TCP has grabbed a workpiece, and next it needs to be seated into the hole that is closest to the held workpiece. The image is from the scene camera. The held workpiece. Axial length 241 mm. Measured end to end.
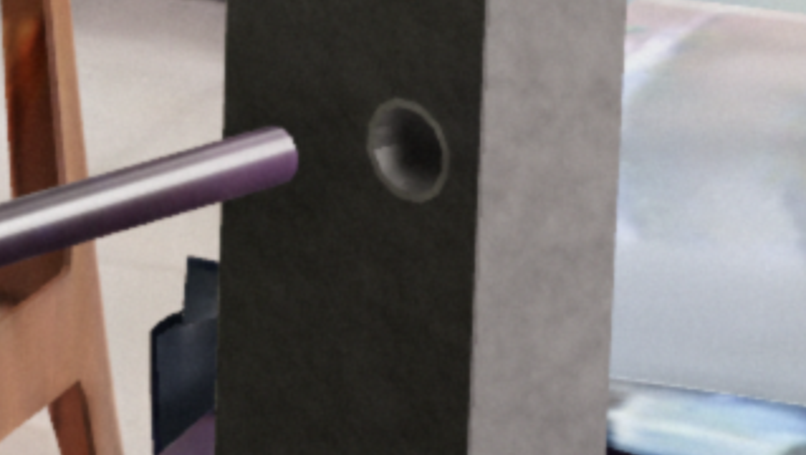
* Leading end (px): [276, 154]
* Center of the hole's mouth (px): [407, 150]
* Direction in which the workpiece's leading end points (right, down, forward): [0.65, -0.20, 0.73]
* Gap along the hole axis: 18.2 mm
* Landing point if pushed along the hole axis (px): [368, 127]
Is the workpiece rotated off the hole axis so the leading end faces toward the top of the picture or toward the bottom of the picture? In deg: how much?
1° up
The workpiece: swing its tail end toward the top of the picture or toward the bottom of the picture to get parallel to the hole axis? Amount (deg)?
1° up
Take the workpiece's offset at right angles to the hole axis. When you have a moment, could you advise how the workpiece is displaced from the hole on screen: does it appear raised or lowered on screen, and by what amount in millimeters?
Raised, 4.5 mm
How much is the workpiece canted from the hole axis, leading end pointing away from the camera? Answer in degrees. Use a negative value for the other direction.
0
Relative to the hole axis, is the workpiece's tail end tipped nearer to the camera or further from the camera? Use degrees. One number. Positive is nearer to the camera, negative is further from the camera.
0
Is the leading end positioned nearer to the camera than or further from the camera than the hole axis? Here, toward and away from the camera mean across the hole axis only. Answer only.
Further
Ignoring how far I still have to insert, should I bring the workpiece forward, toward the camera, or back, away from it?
I should bring it forward.
